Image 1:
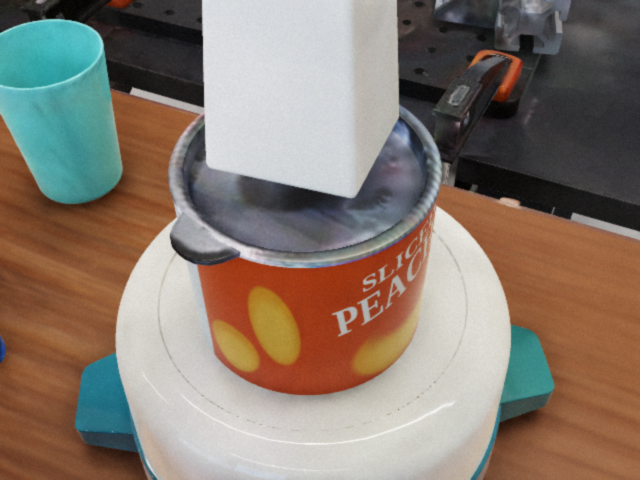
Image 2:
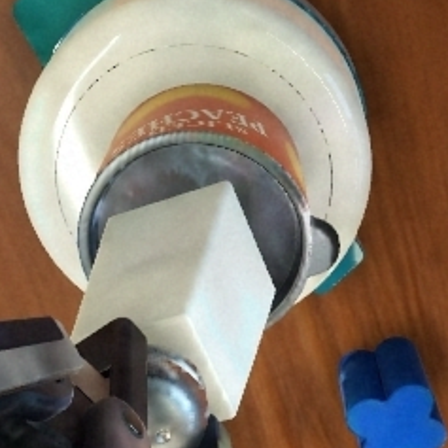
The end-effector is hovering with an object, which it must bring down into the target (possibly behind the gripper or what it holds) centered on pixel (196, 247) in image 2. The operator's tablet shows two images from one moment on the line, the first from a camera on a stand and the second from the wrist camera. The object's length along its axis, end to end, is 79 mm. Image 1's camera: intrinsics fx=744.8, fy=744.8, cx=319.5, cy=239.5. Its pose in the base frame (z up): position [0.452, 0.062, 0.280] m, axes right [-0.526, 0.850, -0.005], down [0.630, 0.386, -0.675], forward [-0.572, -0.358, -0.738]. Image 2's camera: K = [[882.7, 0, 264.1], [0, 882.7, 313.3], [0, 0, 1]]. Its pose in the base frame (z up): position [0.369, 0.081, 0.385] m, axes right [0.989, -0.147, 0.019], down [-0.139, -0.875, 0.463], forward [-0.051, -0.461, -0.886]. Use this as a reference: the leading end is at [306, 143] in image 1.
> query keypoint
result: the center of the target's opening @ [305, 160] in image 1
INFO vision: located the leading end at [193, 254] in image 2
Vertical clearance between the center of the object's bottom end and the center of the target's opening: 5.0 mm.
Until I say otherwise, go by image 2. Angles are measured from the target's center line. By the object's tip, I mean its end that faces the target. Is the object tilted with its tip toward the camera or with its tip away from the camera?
It's tilted 5.2° with its tip toward the camera.
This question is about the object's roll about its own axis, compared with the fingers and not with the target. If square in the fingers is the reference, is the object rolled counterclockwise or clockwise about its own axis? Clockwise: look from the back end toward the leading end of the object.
clockwise
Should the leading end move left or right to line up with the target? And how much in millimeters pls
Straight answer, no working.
0.5 mm right
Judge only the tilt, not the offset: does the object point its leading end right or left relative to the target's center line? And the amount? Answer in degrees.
4.4° right
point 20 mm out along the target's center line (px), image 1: [303, 90]
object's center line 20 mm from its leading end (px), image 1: [305, 64]
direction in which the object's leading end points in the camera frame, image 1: [0.01, 0.76, 0.65]
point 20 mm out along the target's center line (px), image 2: [192, 278]
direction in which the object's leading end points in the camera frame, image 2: [0.07, -0.53, 0.85]
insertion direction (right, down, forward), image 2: [-0.02, -0.46, 0.89]
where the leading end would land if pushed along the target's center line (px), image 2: [194, 246]
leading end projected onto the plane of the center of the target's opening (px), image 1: [307, 159]
